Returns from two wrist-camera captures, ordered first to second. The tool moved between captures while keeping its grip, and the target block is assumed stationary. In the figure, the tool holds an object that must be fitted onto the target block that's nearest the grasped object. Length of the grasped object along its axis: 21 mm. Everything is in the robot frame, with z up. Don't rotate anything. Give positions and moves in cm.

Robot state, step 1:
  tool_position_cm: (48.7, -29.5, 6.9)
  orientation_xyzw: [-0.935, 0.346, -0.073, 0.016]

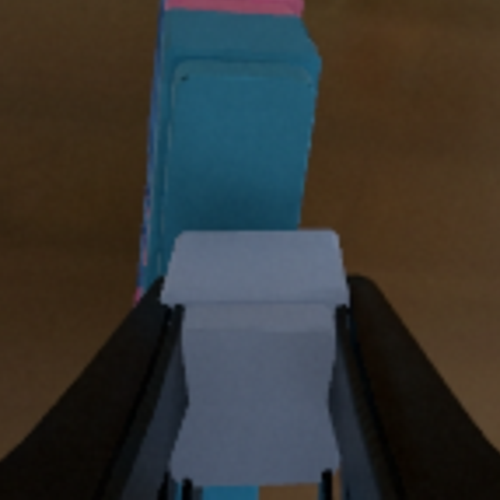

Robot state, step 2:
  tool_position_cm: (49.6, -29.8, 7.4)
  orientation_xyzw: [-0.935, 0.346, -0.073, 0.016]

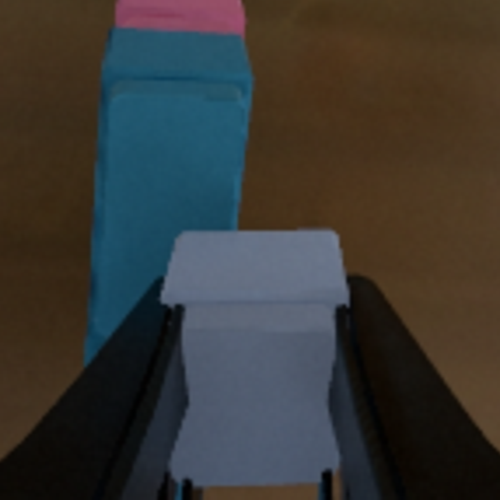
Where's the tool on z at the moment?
7.4 cm
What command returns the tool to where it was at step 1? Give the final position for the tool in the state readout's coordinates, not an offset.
(48.7, -29.5, 6.9)
